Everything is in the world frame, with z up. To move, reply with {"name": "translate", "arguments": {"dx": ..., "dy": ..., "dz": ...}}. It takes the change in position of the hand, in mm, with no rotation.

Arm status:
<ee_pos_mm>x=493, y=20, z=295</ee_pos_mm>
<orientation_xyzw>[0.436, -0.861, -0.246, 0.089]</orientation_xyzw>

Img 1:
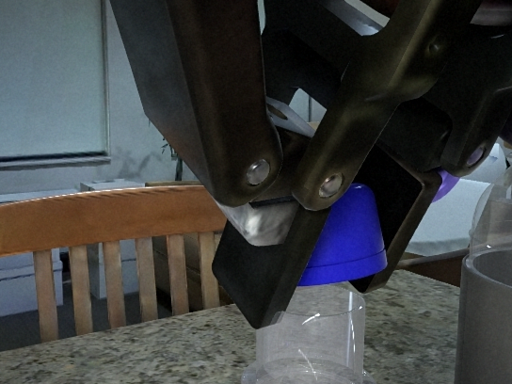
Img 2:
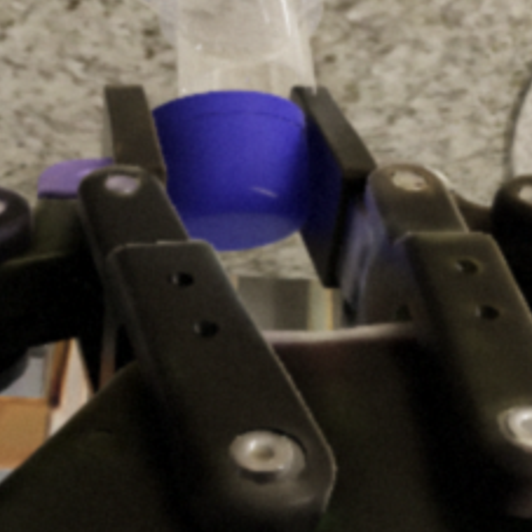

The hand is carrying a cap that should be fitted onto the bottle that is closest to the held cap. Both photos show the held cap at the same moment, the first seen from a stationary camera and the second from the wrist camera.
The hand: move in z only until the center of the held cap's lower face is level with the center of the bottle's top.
{"name": "translate", "arguments": {"dx": 0, "dy": 0, "dz": -5}}

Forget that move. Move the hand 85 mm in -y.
{"name": "translate", "arguments": {"dx": 0, "dy": -85, "dz": 0}}
